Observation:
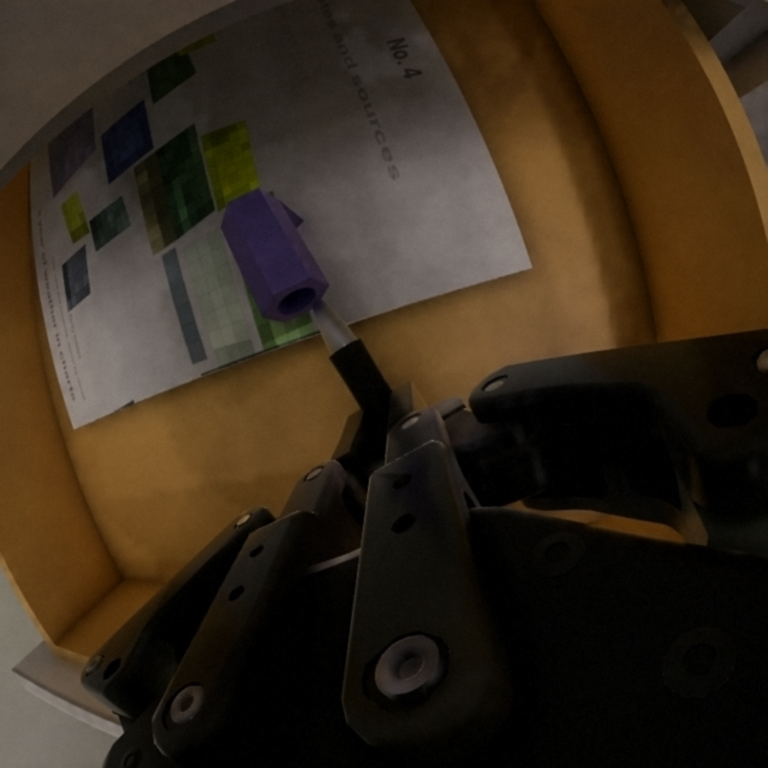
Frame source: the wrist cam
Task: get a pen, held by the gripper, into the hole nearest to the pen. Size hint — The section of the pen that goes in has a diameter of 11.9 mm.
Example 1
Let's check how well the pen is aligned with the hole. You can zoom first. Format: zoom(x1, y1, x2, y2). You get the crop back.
zoom(260, 270, 420, 430)
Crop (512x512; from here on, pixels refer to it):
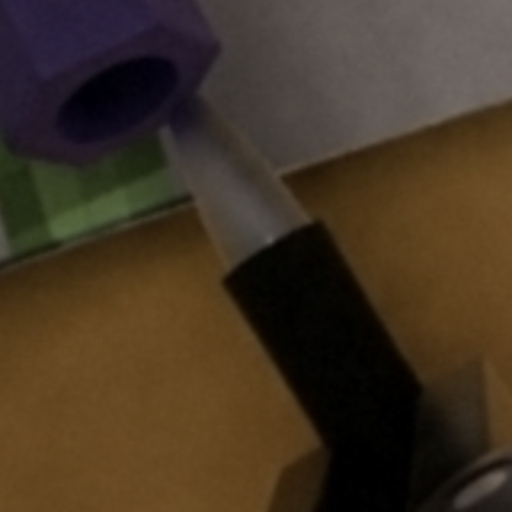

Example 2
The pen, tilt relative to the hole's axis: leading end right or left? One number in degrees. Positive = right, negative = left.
-2

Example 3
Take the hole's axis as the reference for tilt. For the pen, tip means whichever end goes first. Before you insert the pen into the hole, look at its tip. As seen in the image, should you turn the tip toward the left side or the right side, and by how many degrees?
The right side, 2 degrees

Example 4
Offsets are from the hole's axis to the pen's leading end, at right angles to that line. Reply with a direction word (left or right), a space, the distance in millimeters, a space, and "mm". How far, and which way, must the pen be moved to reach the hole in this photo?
left 5.4 mm

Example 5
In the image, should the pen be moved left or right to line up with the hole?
Left

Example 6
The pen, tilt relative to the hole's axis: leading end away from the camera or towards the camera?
Towards

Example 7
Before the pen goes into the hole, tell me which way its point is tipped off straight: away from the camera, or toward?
Toward

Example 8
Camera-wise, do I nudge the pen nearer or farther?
nearer

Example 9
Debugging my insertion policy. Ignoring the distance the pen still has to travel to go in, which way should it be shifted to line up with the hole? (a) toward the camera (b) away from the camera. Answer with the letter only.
a

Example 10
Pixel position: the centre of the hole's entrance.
(117, 101)

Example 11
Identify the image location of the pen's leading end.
(182, 102)

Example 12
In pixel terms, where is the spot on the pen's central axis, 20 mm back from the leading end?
(288, 276)

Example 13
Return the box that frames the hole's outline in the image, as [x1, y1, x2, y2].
[54, 56, 178, 143]

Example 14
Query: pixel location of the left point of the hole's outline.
(57, 135)

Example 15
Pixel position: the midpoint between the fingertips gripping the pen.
(436, 498)

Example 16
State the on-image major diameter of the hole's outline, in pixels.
137

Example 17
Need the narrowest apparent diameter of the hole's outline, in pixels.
64

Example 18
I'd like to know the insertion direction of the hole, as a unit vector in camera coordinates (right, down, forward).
[-0.50, -0.84, 0.19]

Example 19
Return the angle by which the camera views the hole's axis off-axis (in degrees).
62

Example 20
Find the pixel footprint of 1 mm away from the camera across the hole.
4.9

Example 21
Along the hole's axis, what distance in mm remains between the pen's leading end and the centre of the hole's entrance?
1.3 mm

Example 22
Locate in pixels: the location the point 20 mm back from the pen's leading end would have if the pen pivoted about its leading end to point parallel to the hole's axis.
(278, 271)

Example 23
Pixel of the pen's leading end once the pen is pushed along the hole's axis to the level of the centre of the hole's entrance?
(176, 92)
